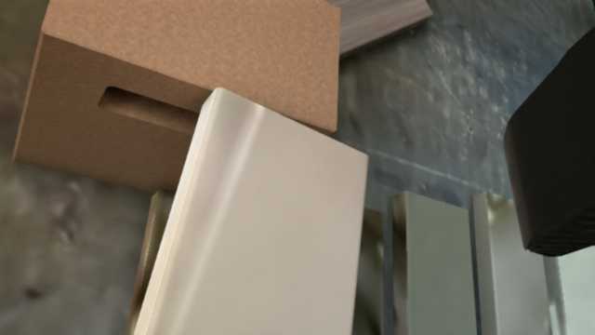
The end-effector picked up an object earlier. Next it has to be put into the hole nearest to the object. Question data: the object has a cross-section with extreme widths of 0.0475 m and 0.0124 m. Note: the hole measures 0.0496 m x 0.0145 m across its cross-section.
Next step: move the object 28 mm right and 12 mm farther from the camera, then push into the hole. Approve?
No. That move goes the wrong way. Swing the object's tail end 6° right and 6° farther from the camera, pivoting on its leading end. Shift the object 28 mm left and 12 mm farther from the camera. Then push it straight in.
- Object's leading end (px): (288, 132)
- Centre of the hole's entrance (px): (189, 122)
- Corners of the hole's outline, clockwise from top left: (107, 84), (275, 137), (253, 152), (96, 106)
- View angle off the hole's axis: 63°
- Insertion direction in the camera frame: [0.06, -0.92, 0.39]
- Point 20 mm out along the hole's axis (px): (179, 186)
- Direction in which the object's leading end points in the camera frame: [0.15, -0.86, 0.49]
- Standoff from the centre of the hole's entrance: 5 mm
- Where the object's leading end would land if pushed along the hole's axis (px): (289, 115)
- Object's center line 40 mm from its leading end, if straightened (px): (277, 279)
